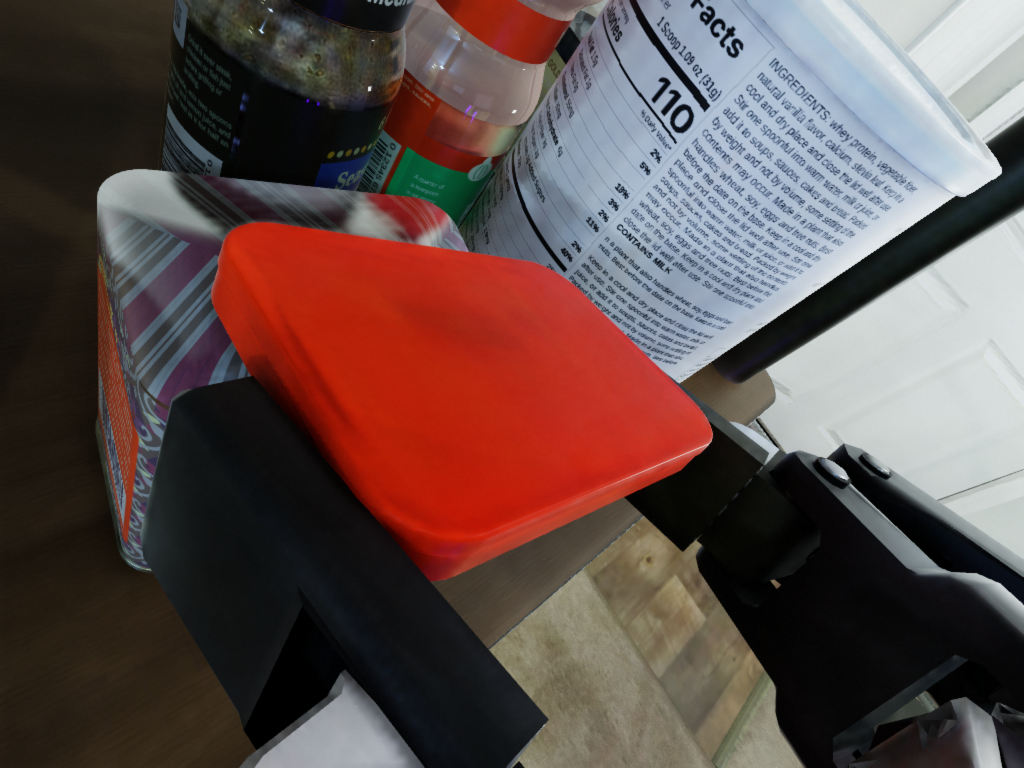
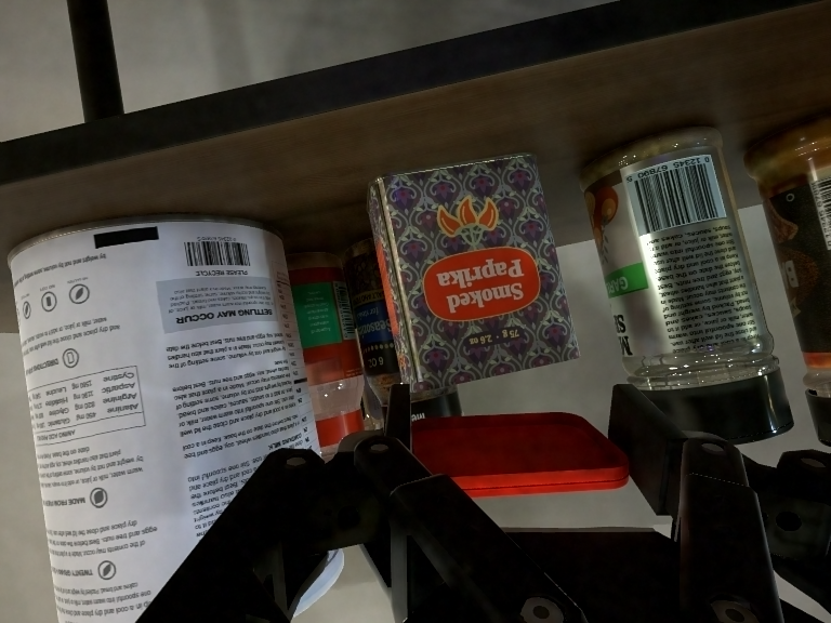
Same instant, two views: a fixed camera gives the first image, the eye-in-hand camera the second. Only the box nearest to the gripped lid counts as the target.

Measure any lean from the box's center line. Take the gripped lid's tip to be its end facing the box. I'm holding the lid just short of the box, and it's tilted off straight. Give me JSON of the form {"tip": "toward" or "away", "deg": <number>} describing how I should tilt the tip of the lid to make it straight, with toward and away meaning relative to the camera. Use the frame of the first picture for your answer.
{"tip": "away", "deg": 16.9}

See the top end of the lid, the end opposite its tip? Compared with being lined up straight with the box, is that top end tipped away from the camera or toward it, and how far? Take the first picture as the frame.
Away from the camera, 16.9 degrees.

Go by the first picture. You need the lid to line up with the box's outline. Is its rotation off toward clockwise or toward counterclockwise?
It's off toward counterclockwise.

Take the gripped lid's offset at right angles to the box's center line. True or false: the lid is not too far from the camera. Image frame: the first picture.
True

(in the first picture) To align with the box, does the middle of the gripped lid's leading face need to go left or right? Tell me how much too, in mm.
left, 27 mm

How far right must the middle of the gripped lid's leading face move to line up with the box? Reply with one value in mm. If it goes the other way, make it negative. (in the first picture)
-27

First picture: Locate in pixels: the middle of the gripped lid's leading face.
x=491, y=382

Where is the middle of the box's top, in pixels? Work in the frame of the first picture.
x=337, y=282

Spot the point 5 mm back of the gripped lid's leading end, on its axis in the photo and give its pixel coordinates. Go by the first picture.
x=510, y=355

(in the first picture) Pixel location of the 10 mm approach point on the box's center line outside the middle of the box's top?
x=356, y=243

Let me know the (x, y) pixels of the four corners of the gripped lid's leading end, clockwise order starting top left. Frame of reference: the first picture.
x=185, y=263, x=536, y=292, x=699, y=463, x=378, y=612

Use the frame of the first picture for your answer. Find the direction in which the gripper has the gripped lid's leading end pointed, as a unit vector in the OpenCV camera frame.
[-0.50, 0.72, 0.49]

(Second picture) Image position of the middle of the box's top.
x=486, y=373

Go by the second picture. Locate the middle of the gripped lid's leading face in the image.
x=509, y=439

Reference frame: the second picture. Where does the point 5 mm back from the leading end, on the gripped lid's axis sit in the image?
x=509, y=454

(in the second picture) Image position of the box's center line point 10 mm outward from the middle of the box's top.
x=492, y=399

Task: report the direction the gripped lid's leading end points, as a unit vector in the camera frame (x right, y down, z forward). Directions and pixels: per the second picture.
[-0.01, -0.99, -0.16]

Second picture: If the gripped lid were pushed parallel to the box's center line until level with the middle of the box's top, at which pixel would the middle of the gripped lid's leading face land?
x=496, y=378

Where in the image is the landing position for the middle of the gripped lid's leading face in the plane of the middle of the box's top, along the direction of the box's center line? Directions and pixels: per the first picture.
x=431, y=443
